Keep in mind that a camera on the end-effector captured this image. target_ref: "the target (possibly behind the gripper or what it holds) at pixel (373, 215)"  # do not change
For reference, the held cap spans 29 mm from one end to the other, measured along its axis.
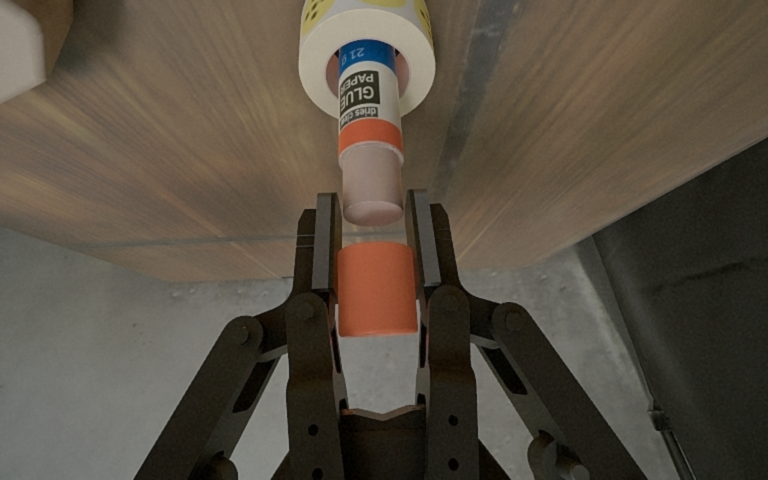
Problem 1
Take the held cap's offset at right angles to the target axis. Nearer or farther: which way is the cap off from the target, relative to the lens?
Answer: Nearer
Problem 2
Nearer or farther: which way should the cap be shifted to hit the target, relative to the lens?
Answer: Farther
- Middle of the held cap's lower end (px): (375, 253)
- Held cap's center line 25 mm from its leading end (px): (378, 324)
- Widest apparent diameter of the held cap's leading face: 75 px
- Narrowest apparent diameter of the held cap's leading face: 21 px
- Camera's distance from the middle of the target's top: 12.2 cm
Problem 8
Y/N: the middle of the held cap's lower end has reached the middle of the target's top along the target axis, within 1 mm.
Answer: No
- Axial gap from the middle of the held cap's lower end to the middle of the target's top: 17 mm
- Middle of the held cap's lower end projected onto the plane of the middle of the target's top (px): (373, 212)
